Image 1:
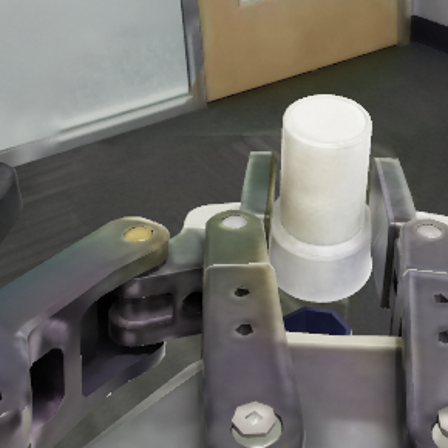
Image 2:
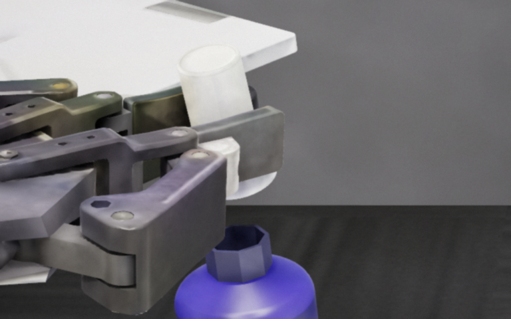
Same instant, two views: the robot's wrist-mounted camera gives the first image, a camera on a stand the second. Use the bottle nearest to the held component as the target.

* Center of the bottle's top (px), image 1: [310, 335]
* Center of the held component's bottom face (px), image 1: [318, 259]
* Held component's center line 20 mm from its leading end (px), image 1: [322, 203]
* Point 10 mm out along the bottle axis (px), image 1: [309, 306]
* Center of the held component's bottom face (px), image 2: [236, 176]
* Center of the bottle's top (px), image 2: [236, 238]
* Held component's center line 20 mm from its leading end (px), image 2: [224, 127]
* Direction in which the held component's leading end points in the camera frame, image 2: [0.19, 0.83, 0.52]
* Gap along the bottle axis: 24.0 mm
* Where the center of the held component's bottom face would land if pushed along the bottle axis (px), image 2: [244, 238]
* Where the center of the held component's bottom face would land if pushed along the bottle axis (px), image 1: [320, 330]
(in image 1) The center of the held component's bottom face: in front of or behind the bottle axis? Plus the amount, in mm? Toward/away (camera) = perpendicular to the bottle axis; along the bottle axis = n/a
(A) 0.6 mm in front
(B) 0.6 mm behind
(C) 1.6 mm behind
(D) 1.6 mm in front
C
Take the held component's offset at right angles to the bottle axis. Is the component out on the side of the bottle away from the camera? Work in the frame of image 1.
Yes
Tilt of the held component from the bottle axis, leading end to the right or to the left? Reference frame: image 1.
Left
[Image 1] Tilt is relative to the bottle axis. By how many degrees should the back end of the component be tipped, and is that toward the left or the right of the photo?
4°, toward the left.
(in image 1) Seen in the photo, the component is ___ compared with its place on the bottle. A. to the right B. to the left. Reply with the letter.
A
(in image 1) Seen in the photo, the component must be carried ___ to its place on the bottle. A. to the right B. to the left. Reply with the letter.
B
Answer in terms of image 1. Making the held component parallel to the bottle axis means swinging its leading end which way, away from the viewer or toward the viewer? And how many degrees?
Toward, 9 degrees
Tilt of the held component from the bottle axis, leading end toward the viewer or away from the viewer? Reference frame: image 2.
Away
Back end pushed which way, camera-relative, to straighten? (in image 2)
Away from the camera.
